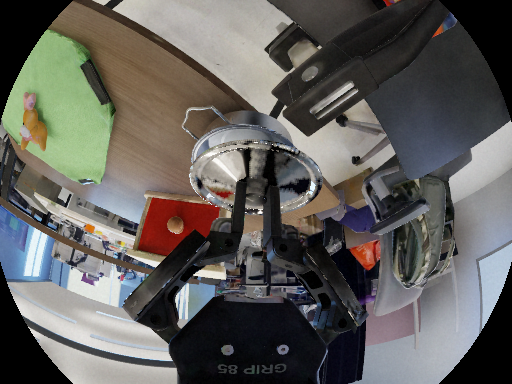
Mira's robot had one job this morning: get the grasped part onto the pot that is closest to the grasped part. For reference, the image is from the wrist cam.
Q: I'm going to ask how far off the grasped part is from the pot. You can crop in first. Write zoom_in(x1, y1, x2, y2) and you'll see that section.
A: zoom_in(190, 40, 430, 280)
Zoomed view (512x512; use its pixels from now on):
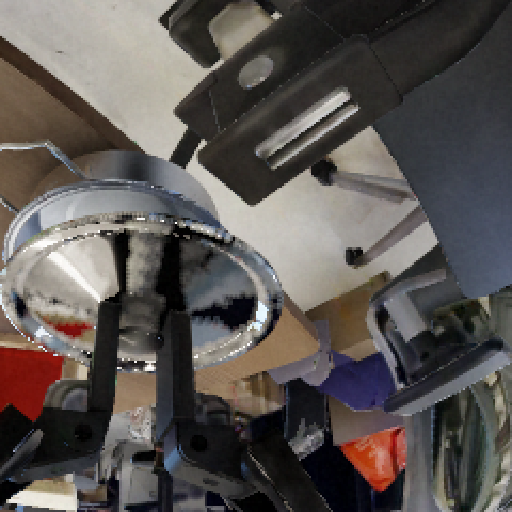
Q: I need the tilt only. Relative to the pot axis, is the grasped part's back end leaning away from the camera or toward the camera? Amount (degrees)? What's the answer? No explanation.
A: 2° away
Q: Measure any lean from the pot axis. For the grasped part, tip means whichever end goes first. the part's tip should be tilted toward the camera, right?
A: no
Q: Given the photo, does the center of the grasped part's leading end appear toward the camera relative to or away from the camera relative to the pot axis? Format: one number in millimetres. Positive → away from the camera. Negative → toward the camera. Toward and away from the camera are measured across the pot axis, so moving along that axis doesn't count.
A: -14
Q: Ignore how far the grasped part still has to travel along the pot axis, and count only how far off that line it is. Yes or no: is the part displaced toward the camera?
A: Yes
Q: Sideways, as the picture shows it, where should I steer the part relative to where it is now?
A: Further left
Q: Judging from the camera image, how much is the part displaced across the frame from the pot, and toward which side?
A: 10 mm toward the right
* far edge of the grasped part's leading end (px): [133, 360]
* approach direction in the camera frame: [0.04, -0.85, 0.52]
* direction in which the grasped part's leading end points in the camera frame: [0.05, -0.87, 0.50]
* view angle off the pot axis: 51°
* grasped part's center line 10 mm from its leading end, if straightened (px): [138, 335]
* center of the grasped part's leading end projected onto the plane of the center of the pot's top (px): [143, 253]
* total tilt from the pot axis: 2°
